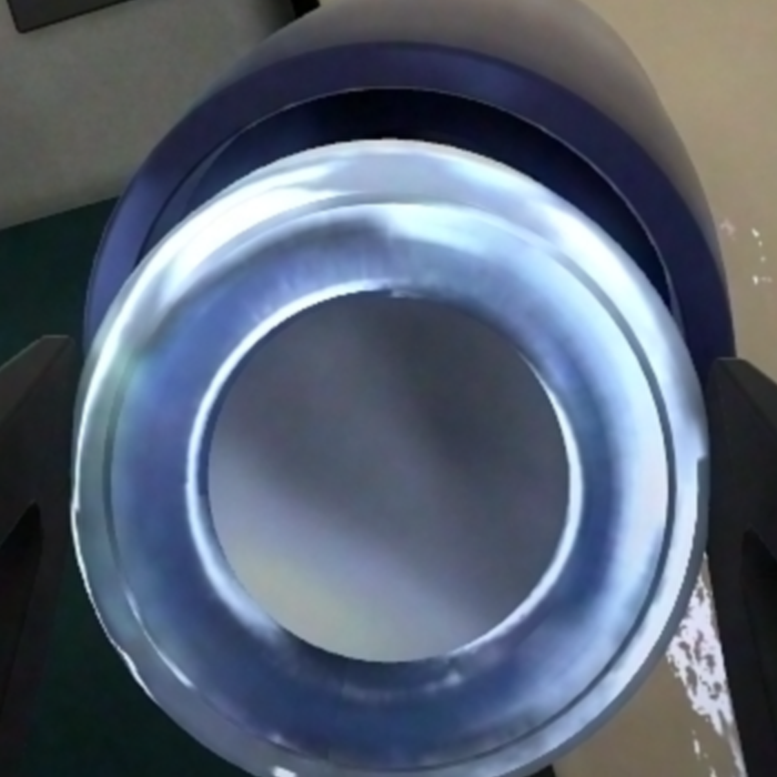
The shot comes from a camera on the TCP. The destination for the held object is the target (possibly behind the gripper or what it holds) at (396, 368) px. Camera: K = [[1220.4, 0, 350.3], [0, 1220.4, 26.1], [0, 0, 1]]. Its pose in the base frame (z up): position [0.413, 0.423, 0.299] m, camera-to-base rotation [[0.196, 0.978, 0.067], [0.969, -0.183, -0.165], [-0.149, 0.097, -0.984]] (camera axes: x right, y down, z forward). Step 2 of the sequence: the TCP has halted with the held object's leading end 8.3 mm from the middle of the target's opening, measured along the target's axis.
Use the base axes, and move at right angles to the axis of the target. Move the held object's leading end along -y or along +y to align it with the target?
+y

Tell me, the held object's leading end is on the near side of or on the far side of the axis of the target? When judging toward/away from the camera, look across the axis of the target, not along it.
far side

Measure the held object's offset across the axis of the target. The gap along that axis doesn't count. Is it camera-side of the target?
No.

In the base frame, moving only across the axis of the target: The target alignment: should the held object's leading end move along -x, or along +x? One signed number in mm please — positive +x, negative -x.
-3.4

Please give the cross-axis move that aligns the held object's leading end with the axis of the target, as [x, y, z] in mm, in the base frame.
[-3.4, 0.8, 0.0]

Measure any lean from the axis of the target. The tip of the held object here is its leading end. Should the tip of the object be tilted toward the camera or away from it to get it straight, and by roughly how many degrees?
Toward the camera, 10°

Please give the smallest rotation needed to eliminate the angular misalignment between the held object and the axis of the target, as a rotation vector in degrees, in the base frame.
[9, 6, 0]

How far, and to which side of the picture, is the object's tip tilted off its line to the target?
5° to the left

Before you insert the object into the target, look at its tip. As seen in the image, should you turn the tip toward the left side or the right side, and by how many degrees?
The right side, 5 degrees

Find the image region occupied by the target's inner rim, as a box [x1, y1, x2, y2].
[123, 87, 687, 635]

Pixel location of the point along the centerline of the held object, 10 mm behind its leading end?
(387, 462)

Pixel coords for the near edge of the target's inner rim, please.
(475, 97)

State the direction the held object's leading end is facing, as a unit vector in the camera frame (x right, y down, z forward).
[0.02, 0.04, 1.00]

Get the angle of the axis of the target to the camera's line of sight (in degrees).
22

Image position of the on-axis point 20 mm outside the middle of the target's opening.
(372, 448)

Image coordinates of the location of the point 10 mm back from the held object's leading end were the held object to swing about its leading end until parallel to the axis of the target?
(374, 476)

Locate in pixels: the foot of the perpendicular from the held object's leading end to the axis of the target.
(387, 399)

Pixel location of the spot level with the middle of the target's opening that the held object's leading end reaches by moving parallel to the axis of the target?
(395, 399)
